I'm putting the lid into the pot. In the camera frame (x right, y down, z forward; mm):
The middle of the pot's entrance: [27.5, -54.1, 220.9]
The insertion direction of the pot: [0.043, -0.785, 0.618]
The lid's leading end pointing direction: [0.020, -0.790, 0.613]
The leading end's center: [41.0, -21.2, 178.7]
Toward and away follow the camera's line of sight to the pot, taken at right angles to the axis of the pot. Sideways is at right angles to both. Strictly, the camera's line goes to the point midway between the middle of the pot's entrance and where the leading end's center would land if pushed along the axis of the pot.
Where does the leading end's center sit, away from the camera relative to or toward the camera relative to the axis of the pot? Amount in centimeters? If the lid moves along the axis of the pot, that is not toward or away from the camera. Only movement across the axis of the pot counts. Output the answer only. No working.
Toward, 0.9 cm
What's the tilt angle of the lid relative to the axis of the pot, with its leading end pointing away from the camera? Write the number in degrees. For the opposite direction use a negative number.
-1
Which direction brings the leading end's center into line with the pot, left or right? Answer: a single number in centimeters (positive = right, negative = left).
-1.8
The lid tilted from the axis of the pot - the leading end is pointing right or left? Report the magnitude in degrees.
Left, 1°
